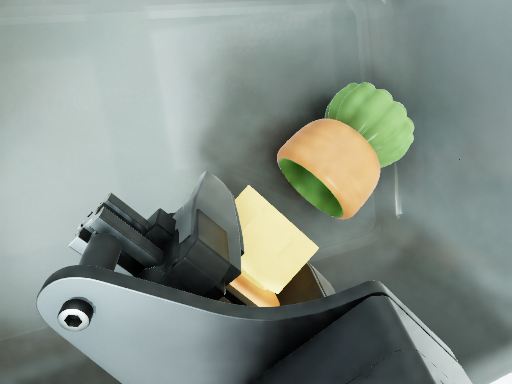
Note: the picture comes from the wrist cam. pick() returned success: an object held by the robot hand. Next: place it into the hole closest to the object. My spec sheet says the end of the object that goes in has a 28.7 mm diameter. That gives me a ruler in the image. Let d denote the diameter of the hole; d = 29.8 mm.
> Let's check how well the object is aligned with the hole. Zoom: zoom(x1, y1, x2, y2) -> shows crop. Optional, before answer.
zoom(160, 60, 420, 320)
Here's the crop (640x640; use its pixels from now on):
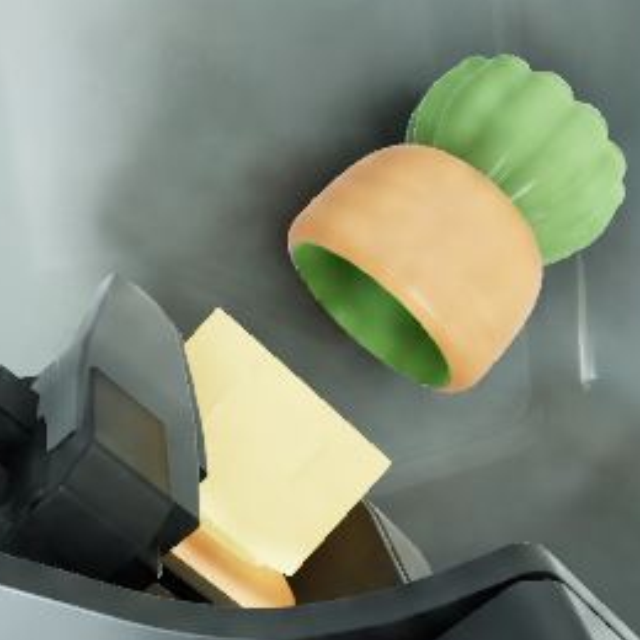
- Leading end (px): (304, 383)
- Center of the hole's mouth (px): (370, 316)
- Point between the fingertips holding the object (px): (211, 455)
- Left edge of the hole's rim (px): (294, 247)
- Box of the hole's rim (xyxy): [294, 243, 450, 385]
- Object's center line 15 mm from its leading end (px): (227, 470)
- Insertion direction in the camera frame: [0.68, -0.71, 0.19]
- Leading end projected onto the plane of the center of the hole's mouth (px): (394, 285)
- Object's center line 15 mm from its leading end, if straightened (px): (225, 469)
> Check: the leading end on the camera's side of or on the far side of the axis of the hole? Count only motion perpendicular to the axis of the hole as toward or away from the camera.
Camera's side
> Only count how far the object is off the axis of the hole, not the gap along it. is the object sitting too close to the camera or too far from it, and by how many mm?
too close to the camera, 18.3 mm
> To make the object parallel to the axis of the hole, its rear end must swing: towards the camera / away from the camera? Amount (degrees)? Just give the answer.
Towards, 11°
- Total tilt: 11°
